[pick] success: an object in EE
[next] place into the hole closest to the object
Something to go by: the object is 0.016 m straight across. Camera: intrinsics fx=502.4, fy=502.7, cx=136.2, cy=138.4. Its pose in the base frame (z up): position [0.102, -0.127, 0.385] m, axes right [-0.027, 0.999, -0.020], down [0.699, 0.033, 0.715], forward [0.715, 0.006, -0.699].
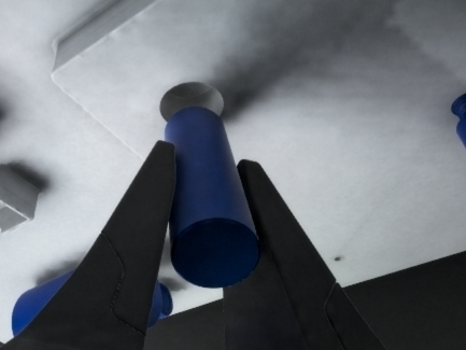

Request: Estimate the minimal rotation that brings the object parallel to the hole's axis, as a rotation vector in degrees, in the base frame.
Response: [-1, 19, 0]

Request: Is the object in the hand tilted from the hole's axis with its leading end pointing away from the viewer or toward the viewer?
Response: away

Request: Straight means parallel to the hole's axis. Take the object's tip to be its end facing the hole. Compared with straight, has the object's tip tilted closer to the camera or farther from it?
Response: Farther from the camera.

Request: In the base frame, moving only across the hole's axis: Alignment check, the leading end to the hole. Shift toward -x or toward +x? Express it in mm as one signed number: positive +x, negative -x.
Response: -3.9

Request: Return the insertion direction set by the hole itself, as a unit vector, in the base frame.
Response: [0.00, 0.00, -1.00]

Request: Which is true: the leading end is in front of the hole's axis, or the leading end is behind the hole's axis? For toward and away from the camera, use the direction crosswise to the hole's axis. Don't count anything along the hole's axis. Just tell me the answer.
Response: behind

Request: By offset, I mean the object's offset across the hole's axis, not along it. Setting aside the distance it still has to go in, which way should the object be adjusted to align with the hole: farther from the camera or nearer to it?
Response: Nearer

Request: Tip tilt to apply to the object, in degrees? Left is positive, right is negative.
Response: -2°

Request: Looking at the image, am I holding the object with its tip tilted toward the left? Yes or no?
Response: Yes

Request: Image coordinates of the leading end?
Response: (194, 133)

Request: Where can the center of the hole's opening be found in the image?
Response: (191, 107)

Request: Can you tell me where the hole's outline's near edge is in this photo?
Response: (189, 82)

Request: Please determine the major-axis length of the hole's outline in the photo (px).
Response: 63

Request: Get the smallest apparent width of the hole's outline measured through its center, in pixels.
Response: 46

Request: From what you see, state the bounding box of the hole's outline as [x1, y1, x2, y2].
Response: [160, 82, 222, 129]

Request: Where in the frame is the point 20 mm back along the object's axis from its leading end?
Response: (201, 172)

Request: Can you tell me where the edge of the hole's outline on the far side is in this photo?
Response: (193, 129)

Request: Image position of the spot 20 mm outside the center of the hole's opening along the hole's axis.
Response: (196, 162)

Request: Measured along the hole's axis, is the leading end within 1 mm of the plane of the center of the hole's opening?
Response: no

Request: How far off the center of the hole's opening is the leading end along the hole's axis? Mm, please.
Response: 6.1 mm

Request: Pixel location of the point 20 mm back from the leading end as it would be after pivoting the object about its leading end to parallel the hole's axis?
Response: (199, 193)

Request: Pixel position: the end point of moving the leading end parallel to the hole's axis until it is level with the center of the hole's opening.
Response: (193, 117)
